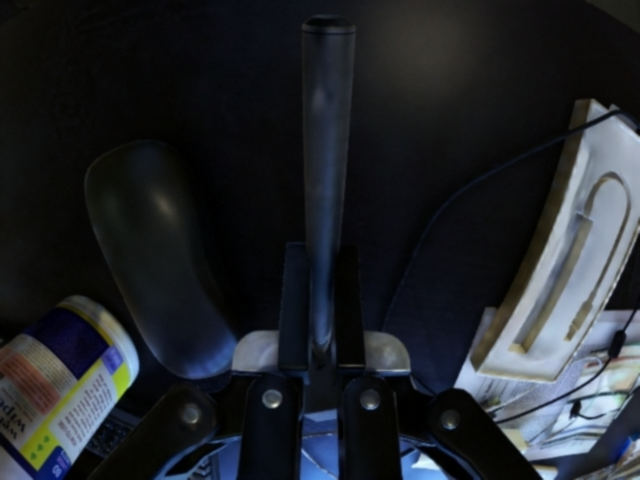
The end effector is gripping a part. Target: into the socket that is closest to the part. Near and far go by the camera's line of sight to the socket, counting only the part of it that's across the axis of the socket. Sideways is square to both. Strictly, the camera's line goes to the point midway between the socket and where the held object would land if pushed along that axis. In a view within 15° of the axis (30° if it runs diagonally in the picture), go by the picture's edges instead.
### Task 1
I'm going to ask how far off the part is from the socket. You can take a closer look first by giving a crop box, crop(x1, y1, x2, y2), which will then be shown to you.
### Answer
crop(270, 300, 370, 400)
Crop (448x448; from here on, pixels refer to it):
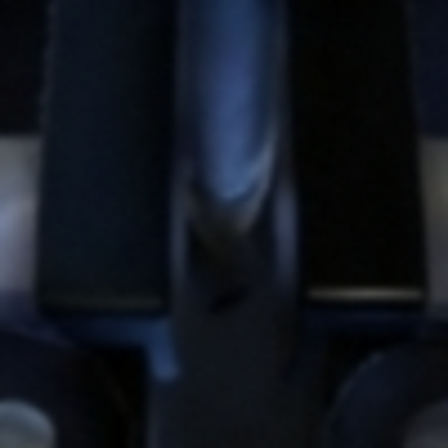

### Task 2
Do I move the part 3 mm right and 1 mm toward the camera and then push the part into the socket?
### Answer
Not yet. That move goes the wrong way. Tilt the part's tail end 10.8° left, pivoting on its leading end. Move the part 3 mm left and 1 mm toward the camera. Then guide it straight in.

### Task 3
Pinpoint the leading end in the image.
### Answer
[222, 235]

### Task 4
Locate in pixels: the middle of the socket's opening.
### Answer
[205, 265]

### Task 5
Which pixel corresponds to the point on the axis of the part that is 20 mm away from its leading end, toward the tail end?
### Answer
[224, 156]

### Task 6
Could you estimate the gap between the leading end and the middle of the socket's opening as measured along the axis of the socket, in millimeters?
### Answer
3

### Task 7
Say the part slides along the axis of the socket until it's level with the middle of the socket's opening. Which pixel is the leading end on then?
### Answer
[226, 242]

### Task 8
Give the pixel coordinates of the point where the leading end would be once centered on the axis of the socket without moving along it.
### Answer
[200, 258]
